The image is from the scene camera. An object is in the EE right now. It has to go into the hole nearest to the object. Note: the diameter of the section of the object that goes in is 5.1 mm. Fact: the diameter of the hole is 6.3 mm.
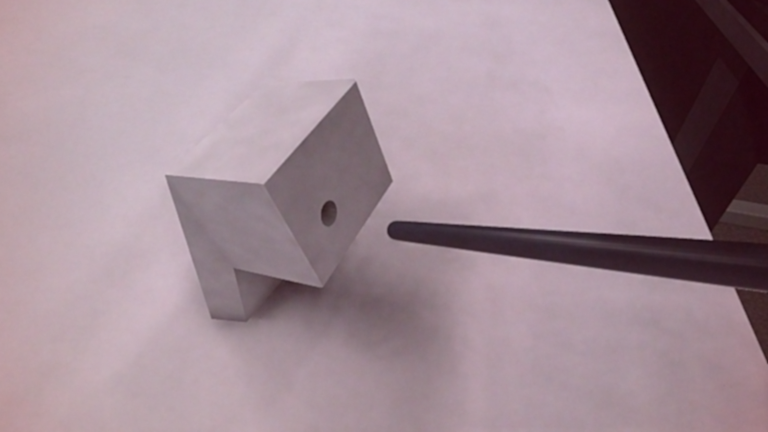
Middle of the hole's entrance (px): x=329, y=213
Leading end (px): x=388, y=229
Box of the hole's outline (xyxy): [320, 200, 337, 226]
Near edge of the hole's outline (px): x=320, y=212
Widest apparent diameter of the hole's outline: 27 px
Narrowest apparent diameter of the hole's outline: 16 px
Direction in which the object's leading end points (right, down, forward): [-0.84, -0.07, 0.54]
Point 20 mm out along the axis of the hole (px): x=403, y=222
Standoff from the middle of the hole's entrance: 16 mm
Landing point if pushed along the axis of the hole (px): x=331, y=222
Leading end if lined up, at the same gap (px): x=386, y=220

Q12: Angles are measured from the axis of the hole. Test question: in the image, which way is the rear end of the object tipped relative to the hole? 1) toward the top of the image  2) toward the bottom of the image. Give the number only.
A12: 1

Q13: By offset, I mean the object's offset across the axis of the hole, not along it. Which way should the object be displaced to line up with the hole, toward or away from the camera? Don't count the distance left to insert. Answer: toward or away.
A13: toward

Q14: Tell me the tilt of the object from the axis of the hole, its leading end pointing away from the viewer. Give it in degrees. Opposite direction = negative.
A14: 1.7
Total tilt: 2.4 degrees
